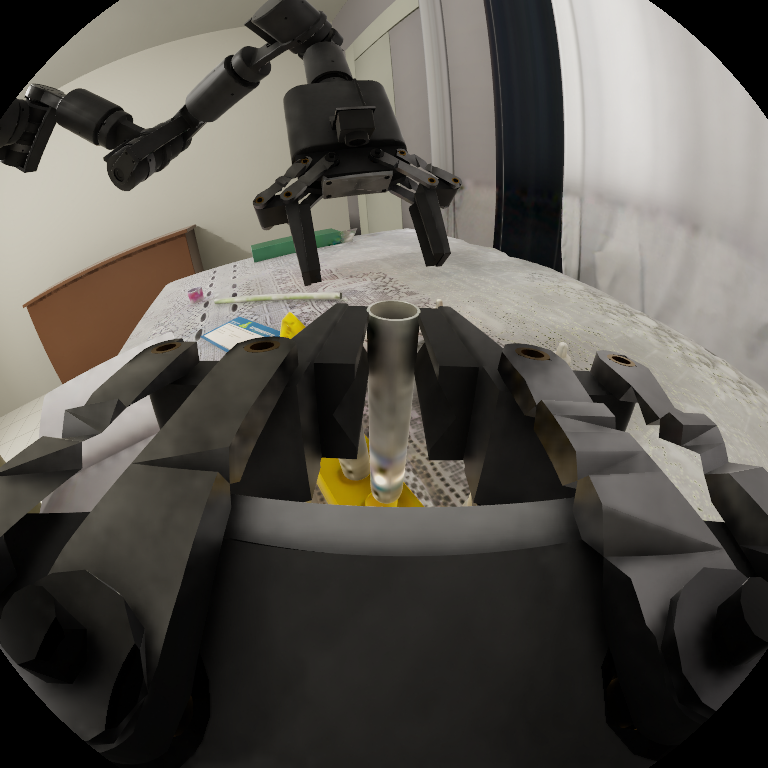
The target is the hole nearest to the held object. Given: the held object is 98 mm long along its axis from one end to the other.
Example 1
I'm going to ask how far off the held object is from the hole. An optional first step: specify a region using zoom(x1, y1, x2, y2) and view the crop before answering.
zoom(310, 400, 450, 540)
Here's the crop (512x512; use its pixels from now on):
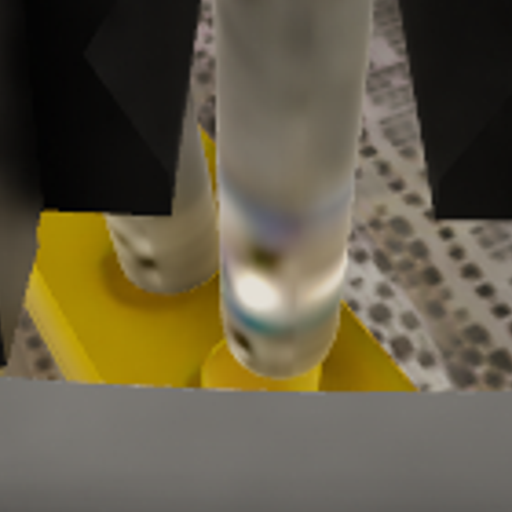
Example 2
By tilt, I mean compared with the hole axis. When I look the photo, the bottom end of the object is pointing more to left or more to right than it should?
left
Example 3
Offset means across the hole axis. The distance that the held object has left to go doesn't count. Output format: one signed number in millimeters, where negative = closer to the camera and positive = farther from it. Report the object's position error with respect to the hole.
2
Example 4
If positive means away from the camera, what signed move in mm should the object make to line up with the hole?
-2 mm
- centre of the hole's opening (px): [261, 375]
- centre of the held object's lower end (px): [279, 345]
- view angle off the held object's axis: 34°
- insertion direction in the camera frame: [0.07, 0.81, 0.59]
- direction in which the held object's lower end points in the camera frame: [-0.02, 0.81, 0.59]
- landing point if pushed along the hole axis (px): [280, 360]
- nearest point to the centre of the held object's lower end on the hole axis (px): [259, 360]
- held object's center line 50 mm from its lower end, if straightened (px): [250, 87]
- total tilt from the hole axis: 5°
